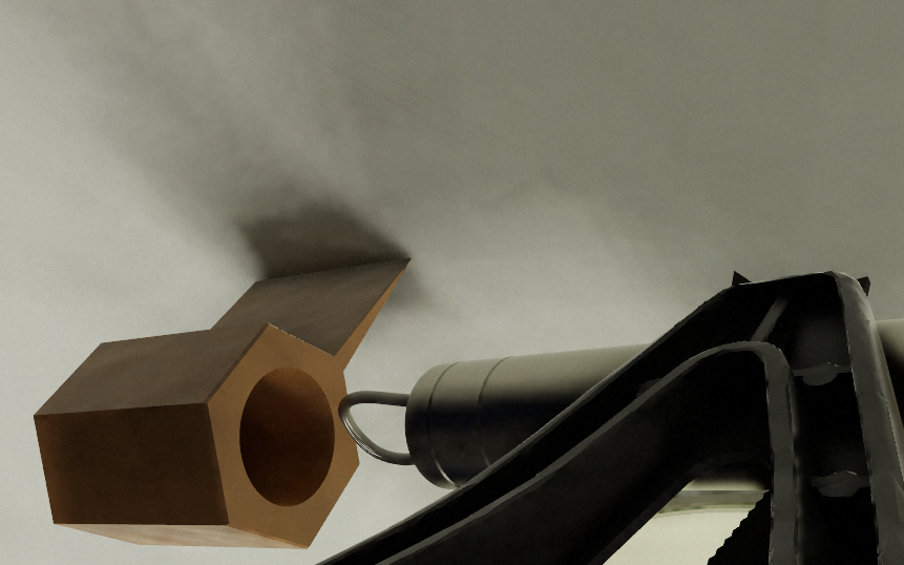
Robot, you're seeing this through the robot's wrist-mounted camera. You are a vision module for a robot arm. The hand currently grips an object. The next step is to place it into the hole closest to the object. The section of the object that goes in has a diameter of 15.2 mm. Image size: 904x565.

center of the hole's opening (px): (289, 435)
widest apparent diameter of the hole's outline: 139 px
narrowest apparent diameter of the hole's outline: 95 px
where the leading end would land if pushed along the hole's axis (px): (259, 434)
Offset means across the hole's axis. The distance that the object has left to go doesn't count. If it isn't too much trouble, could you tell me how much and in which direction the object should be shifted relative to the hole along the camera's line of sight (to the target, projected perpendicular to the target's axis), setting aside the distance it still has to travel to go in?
6.0 mm away from the camera
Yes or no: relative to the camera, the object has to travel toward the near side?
No
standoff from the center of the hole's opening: 16.1 mm
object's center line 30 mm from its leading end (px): (531, 421)
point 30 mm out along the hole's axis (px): (462, 427)
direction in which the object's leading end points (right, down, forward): [-0.76, 0.14, 0.63]
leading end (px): (349, 430)
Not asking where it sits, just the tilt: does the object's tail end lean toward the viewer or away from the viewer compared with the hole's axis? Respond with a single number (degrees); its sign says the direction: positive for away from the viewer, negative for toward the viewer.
-7
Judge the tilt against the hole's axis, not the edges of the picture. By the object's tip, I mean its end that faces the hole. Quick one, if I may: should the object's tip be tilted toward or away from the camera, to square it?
Toward
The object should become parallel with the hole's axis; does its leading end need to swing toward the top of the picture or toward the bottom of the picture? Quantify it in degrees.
0°
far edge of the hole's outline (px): (334, 433)
